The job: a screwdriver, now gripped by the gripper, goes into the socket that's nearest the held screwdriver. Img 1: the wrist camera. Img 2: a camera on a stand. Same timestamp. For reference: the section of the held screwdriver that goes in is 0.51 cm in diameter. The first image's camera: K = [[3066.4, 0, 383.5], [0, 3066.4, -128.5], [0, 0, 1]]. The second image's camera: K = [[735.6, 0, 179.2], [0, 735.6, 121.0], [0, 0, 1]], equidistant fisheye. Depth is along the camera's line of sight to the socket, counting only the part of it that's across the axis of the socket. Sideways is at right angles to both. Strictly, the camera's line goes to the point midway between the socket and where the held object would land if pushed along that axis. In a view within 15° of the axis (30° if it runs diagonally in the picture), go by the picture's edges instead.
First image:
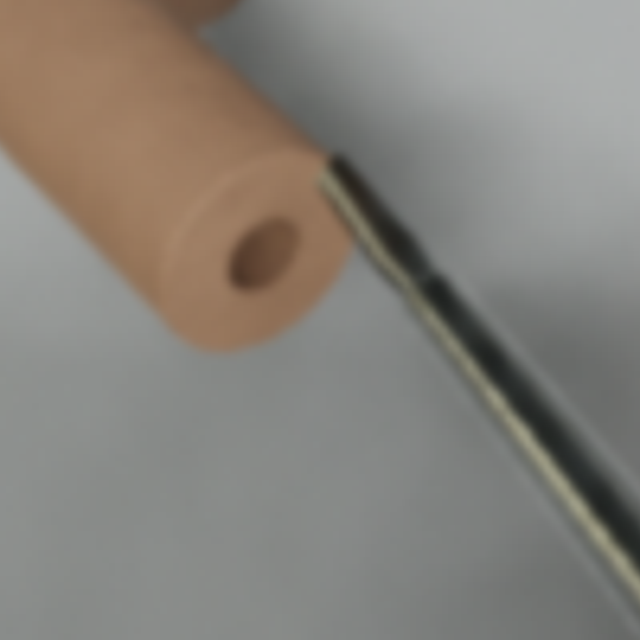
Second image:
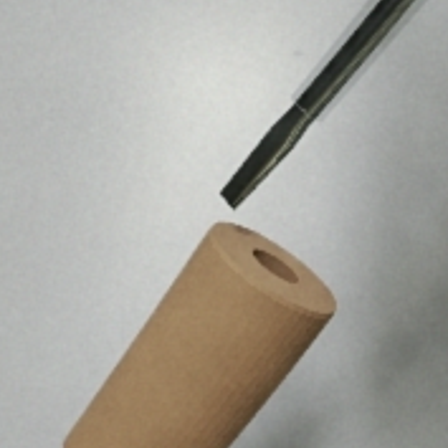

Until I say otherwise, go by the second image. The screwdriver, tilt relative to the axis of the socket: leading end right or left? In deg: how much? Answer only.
left, 7 degrees

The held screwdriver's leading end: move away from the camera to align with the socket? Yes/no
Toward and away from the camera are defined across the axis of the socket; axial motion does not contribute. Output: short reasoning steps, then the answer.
The second image: leading end at (226,201), socket at (275,265)
The first image: leading end at (326,167), socket at (264,254)
Let g be the gap along the axis, d the offset away from the second image's camera, and s the offset to the right in the second image
s ≈ -8.5 mm
In the second image it looks 2.7 mm out along the axis: 0.96 g + 0.28 d + 0.02 s = 2.7
In the first image it looks -7.4 mm across the axis (down is positive): -0.69 d + 0.72 s = -7.4
Solving: g = 2.4 mm, d = 1.9 mm
=> no

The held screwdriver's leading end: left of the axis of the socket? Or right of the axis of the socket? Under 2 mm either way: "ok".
left

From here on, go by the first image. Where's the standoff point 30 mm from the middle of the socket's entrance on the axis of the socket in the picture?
(519,505)

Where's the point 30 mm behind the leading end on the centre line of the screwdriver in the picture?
(565,463)

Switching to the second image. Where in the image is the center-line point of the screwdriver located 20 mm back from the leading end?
(344,64)

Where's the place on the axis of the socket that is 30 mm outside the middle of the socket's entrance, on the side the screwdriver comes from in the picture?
(430,33)

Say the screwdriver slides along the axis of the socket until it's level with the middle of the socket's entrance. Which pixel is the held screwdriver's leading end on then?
(215,219)

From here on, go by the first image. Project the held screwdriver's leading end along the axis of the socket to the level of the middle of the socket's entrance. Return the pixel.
(307,149)
